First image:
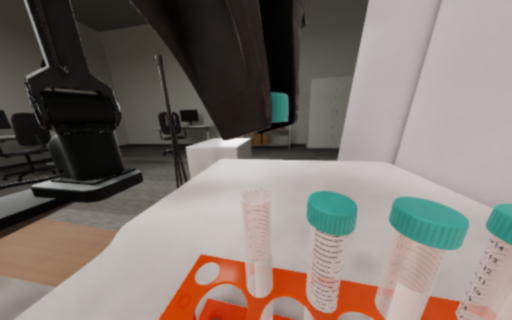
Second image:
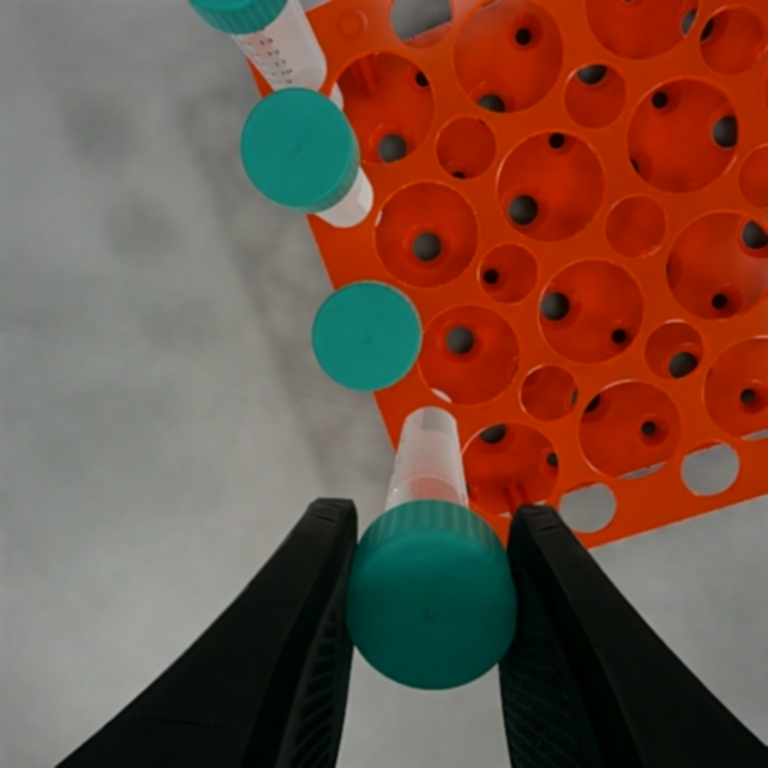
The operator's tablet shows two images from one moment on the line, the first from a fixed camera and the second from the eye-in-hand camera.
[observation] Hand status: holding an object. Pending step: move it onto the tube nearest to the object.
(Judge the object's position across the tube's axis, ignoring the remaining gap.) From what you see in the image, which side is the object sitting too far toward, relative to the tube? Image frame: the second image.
The right

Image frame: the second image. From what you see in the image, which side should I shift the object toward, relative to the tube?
The left

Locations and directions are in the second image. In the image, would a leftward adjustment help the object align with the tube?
Yes

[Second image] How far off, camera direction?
6 mm too close to the camera.
